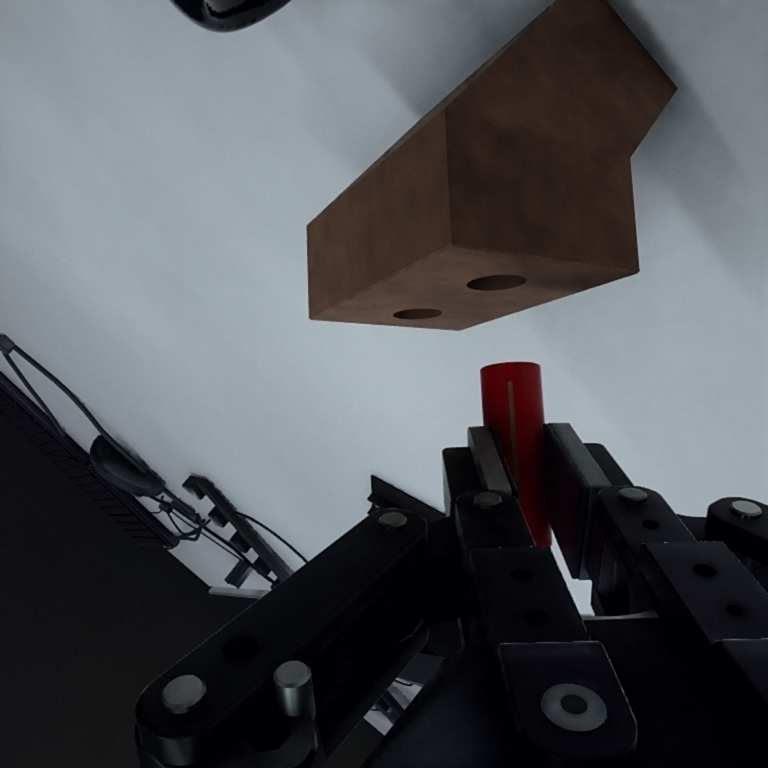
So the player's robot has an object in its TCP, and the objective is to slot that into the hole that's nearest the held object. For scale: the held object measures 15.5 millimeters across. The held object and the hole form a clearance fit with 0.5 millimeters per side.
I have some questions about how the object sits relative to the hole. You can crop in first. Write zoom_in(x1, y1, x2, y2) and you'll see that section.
zoom_in(340, 200, 730, 590)
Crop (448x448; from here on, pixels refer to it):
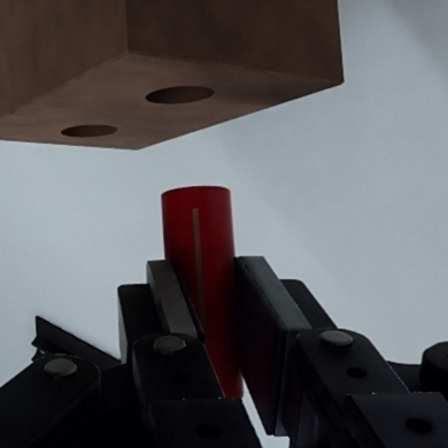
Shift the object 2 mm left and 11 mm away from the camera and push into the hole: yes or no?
No. Tilt the object's back end 3.5° away from the camera, pivoting on its leading end. Then make that move, and guide it straight in.
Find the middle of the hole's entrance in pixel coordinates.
(179, 95)
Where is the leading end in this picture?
(195, 192)
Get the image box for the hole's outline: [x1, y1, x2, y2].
[145, 85, 214, 104]
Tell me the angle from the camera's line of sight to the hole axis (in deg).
75.5
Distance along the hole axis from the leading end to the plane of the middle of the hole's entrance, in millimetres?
25 mm
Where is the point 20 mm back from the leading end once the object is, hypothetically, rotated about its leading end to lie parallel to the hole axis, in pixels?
(200, 281)
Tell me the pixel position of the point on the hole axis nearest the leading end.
(185, 198)
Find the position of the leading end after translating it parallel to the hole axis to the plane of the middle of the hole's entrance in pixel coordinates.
(188, 82)
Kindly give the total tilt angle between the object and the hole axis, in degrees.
3.5
